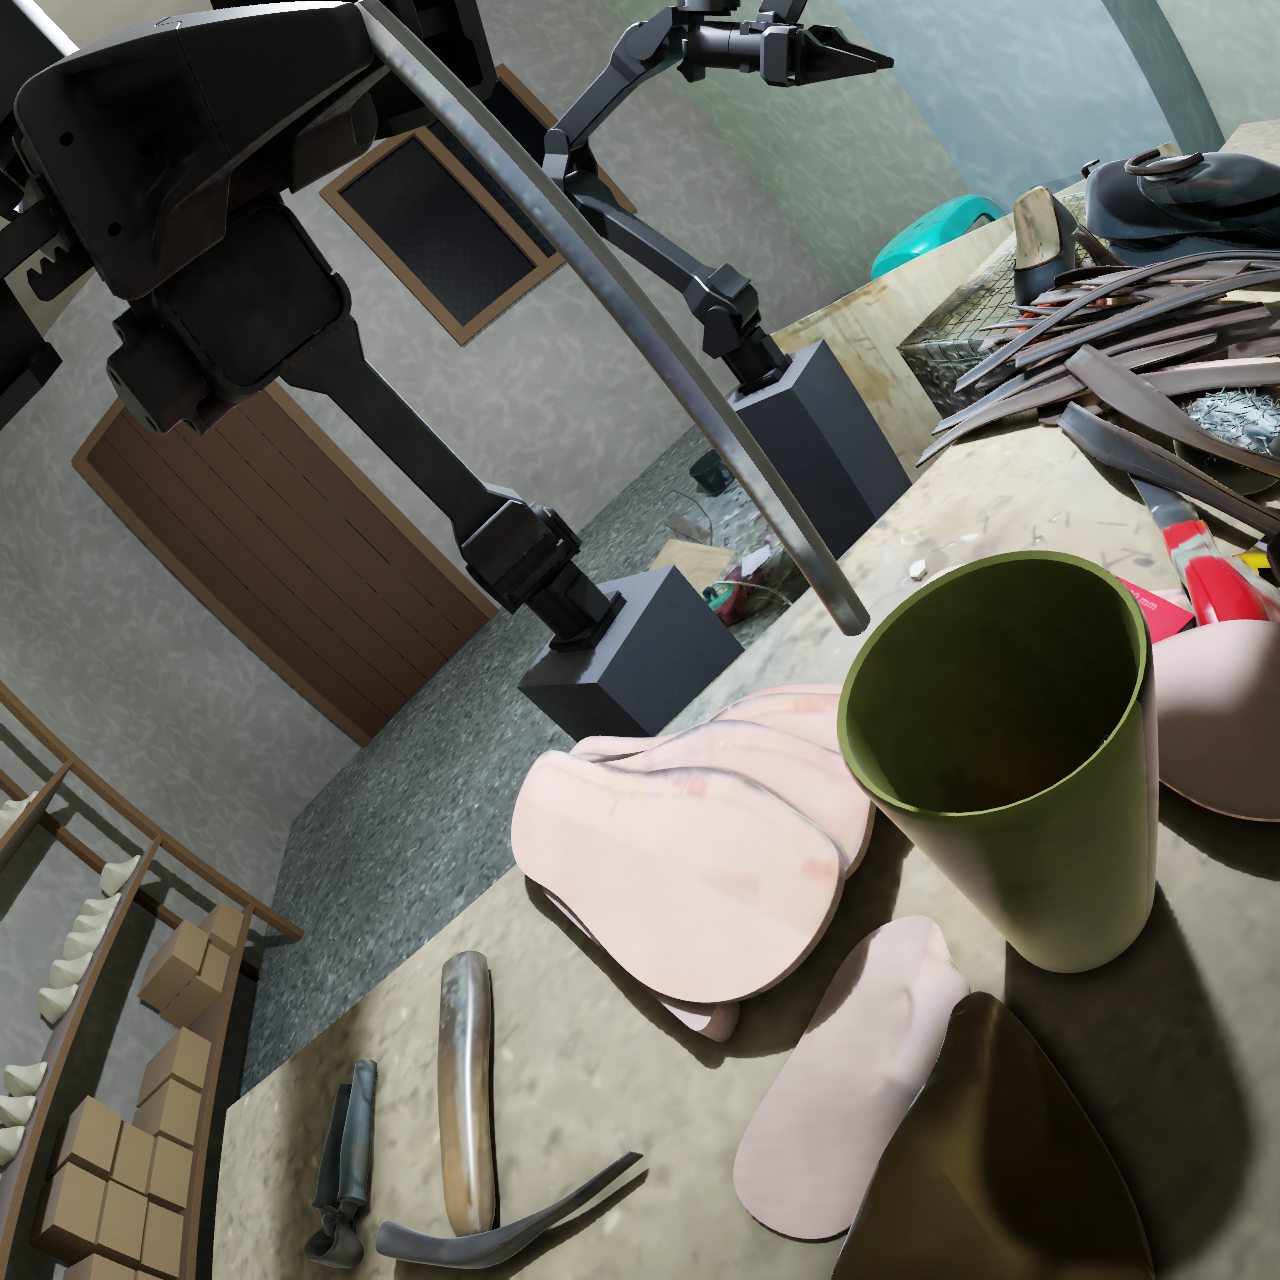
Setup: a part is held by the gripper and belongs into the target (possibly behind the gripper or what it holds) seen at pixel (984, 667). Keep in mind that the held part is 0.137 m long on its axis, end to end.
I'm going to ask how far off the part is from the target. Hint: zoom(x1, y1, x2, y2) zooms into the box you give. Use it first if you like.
zoom(490, 300, 1280, 1090)
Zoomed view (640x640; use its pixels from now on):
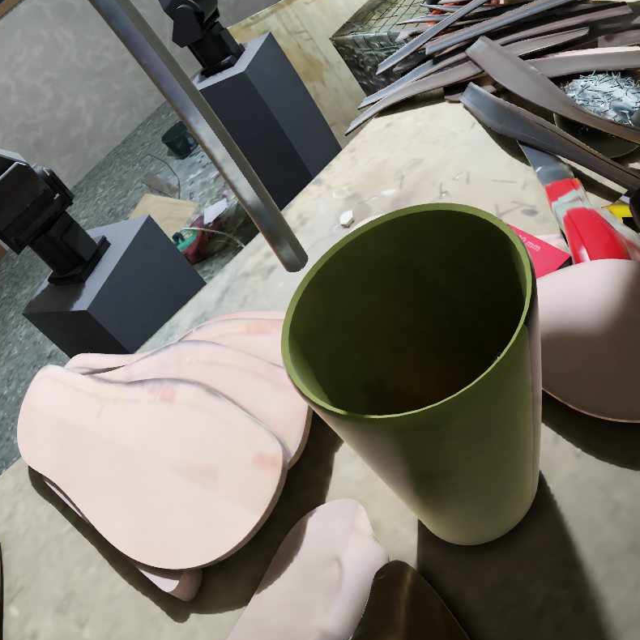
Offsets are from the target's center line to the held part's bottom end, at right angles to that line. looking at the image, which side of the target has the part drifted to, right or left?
left
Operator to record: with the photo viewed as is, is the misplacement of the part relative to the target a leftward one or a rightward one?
Leftward
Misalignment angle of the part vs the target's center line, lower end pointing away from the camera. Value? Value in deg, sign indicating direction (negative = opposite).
0
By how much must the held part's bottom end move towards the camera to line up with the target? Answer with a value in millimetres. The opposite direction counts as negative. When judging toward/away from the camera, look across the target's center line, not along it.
-2.8
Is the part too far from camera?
No
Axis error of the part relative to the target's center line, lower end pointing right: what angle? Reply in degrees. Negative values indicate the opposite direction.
-1
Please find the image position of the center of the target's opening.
(400, 297)
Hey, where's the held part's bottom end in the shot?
(298, 265)
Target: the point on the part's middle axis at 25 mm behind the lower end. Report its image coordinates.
(245, 184)
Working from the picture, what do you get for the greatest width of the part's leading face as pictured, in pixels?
26
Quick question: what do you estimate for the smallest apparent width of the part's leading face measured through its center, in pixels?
16
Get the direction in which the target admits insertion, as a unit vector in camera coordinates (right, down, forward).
[0.62, 0.66, 0.43]
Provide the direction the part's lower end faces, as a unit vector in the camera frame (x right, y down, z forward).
[0.60, 0.67, 0.44]
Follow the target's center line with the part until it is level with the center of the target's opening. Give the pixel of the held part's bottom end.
(344, 338)
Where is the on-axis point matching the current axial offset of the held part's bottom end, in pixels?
(360, 218)
